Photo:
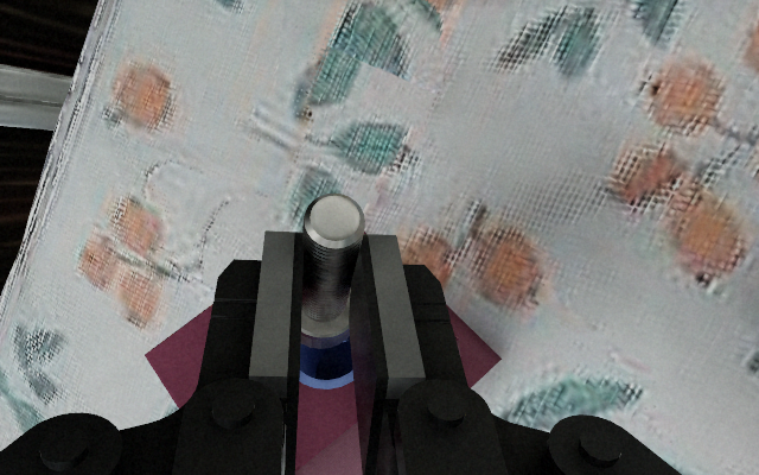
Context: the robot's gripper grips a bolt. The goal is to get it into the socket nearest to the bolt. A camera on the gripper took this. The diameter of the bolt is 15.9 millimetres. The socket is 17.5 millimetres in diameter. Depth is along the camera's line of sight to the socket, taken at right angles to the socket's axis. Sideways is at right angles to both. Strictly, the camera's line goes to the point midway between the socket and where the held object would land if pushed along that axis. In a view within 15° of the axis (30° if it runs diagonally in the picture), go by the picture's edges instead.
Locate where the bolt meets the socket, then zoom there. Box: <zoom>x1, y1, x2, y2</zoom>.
<zoom>200, 190, 440, 430</zoom>
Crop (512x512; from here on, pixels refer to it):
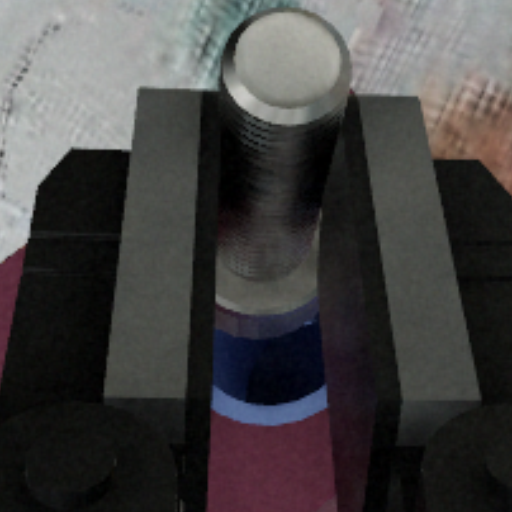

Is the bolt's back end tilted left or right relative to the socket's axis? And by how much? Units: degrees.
Right, 11°

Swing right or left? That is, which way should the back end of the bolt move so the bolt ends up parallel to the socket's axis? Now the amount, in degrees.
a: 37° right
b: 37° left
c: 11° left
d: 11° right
c

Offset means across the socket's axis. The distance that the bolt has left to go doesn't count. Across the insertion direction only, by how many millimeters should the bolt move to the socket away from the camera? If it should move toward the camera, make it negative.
-4.7 mm

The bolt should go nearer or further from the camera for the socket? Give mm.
Nearer, 4.7 mm.

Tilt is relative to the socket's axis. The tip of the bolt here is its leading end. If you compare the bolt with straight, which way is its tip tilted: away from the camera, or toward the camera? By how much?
Away from the camera, 8 degrees

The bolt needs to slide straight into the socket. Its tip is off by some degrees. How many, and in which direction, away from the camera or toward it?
8 degrees, away from the camera.
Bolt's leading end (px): (257, 265)
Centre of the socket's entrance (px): (273, 320)
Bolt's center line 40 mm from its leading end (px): (280, 110)
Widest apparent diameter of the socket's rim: 174 px
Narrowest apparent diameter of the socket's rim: 161 px
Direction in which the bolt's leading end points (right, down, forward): [-0.12, 0.40, 0.91]
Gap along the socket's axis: 3.5 mm
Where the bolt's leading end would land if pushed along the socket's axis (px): (263, 275)
